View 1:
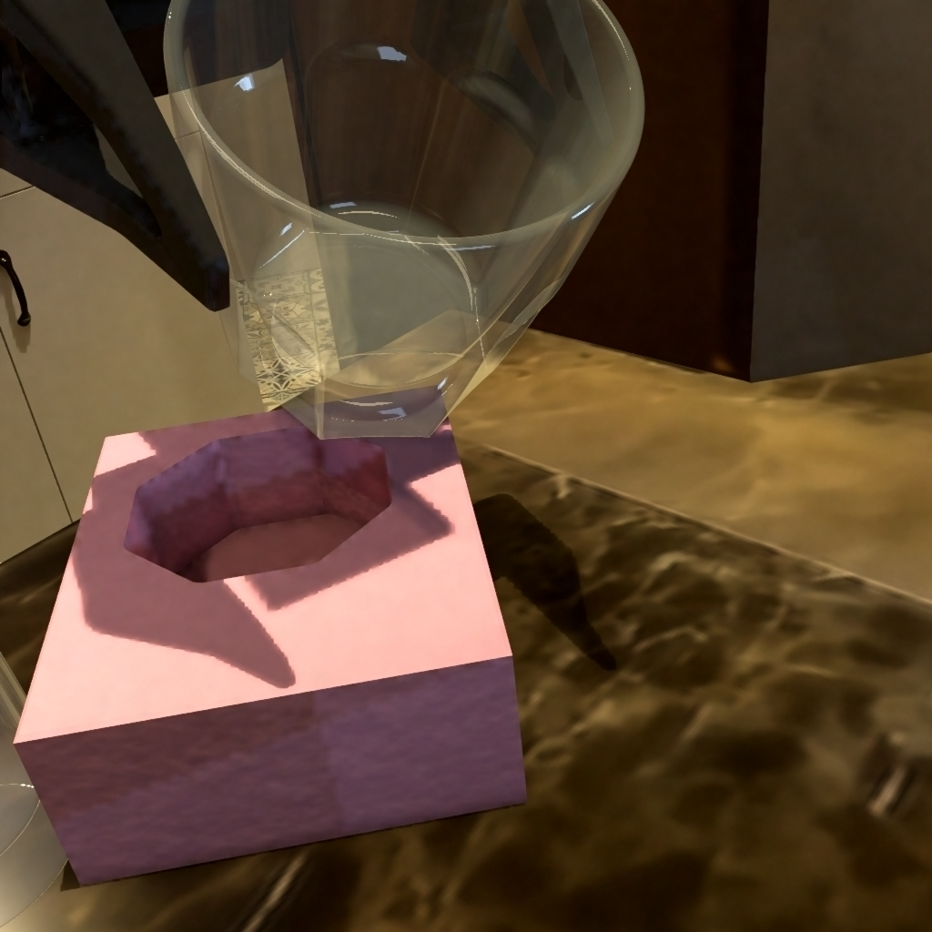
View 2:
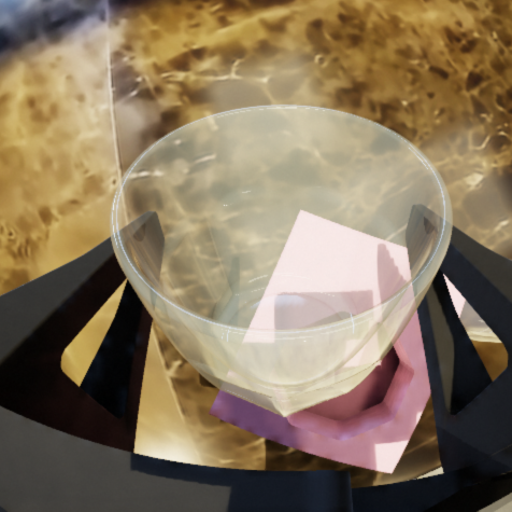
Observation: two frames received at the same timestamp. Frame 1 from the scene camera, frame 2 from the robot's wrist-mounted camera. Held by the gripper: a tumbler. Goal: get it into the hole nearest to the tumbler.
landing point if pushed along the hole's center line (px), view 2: (291, 327)
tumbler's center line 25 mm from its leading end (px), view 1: (376, 265)
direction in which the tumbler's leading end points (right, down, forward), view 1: [-0.19, 0.43, 0.88]
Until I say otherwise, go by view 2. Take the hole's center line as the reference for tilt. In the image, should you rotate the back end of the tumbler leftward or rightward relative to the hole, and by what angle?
Leftward, 1.5°
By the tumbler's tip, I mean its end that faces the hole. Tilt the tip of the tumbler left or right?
Right
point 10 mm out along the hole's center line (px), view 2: (344, 383)
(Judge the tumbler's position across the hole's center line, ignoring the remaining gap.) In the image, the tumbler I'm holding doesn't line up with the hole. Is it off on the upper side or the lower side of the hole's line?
upper
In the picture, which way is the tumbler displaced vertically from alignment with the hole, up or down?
Up
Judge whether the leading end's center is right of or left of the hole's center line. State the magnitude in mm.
26.1 mm left
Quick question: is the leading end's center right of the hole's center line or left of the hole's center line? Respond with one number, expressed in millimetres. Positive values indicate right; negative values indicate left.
-26.1
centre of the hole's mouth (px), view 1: (260, 495)
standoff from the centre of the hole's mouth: 50.7 mm
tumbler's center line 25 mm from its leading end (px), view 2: (284, 310)
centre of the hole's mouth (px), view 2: (342, 378)
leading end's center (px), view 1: (364, 329)
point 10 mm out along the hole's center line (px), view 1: (252, 464)
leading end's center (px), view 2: (285, 342)
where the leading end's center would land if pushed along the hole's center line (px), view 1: (394, 508)
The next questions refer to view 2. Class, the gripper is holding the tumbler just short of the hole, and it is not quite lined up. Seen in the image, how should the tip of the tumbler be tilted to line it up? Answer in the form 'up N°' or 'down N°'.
up 35.4°
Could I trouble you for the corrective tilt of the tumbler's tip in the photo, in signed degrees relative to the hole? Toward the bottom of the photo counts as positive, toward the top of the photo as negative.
-35.4°
